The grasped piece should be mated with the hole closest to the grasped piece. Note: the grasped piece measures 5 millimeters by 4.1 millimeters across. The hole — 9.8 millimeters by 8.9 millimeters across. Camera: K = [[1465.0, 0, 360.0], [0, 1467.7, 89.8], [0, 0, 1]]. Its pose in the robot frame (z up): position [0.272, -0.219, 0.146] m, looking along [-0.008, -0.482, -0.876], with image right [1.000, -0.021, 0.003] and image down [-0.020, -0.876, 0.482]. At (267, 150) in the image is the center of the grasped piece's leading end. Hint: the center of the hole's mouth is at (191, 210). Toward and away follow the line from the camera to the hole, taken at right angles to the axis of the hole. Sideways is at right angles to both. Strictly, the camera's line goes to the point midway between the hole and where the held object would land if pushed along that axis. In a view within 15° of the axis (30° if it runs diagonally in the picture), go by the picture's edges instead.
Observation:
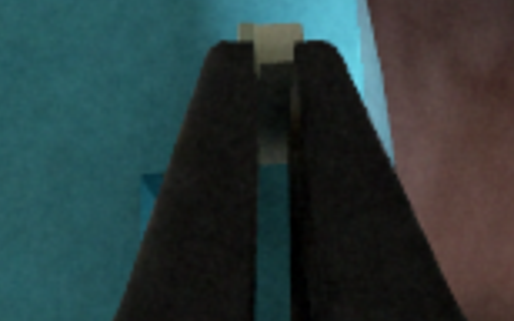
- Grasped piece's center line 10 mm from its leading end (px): (270, 93)
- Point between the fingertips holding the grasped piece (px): (271, 88)
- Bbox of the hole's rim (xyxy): [140, 165, 242, 258]
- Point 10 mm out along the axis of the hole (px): (167, 166)
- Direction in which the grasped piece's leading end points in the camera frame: [-0.08, 0.50, 0.86]
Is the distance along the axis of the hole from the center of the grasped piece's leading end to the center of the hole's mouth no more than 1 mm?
No
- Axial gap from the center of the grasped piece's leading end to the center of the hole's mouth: 13.5 mm
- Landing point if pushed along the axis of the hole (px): (291, 212)
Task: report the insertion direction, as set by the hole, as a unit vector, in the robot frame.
[0.10, -0.84, -0.54]
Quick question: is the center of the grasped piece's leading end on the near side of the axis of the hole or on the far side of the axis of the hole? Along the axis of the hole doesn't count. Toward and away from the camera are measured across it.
Near side
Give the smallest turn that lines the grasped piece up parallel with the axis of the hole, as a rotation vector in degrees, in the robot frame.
[2, -6, 9]
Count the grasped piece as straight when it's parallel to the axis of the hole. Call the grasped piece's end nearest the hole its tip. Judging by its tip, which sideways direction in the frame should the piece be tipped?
Right
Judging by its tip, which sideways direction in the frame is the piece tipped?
Left
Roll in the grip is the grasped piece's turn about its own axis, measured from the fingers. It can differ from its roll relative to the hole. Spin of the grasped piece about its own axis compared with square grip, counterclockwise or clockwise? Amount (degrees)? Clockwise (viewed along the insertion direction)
4° counterclockwise
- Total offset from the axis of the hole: 9.7 mm
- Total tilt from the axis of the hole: 11°
